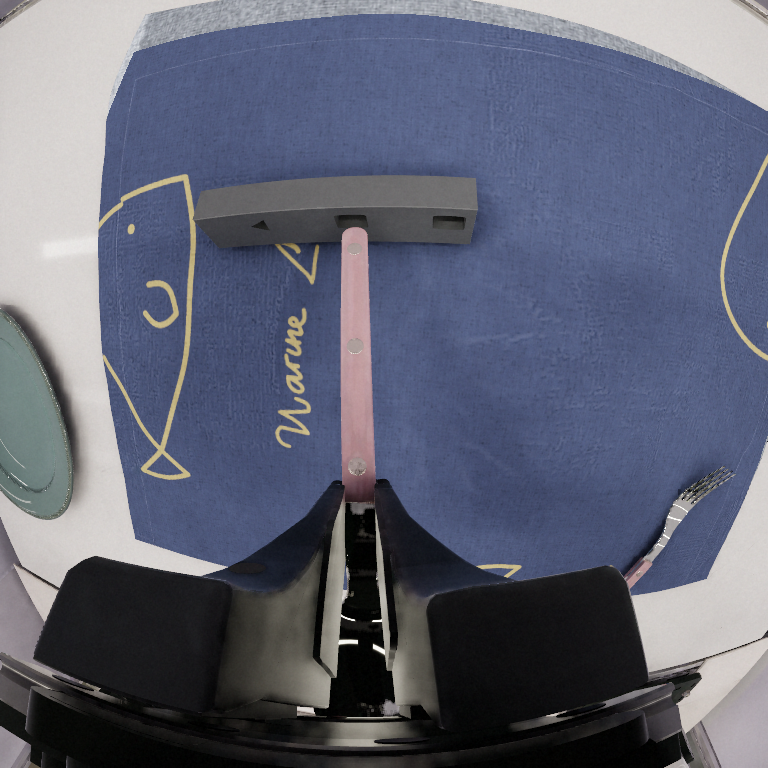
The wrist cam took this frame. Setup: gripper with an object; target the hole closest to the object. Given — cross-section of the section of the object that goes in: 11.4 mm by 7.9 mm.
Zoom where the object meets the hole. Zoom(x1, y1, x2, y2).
zoom(280, 150, 420, 290)
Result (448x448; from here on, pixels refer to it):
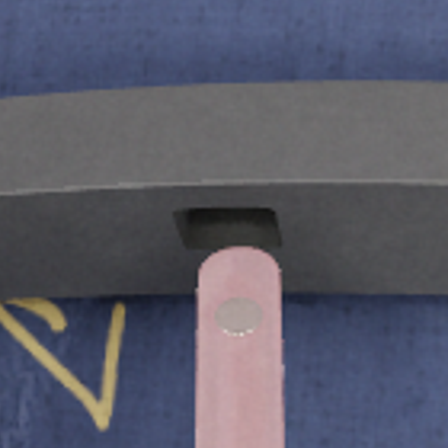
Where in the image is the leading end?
[240, 261]
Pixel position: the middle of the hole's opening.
[228, 229]
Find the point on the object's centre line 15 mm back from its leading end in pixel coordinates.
[240, 344]
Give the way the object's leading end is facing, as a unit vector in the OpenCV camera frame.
[-0.04, -0.95, 0.31]
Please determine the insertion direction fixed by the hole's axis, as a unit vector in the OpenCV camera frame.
[0.06, -0.98, 0.17]
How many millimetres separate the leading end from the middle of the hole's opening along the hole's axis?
9.4 mm
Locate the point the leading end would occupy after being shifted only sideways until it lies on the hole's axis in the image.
[222, 281]
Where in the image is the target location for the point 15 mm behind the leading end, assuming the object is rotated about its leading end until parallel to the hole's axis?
[230, 352]
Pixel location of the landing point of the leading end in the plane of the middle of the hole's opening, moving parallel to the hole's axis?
[245, 207]
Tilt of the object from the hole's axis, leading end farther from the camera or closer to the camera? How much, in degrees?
9° farther
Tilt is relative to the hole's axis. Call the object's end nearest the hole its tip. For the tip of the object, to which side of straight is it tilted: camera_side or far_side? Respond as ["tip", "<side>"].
["tip", "far_side"]
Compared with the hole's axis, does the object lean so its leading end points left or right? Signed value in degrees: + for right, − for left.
-4
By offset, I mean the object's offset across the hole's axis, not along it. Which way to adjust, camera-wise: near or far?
Far.
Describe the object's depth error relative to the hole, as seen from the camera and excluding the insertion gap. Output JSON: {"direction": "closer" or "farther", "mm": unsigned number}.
{"direction": "closer", "mm": 6.4}
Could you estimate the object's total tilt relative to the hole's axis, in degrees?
10
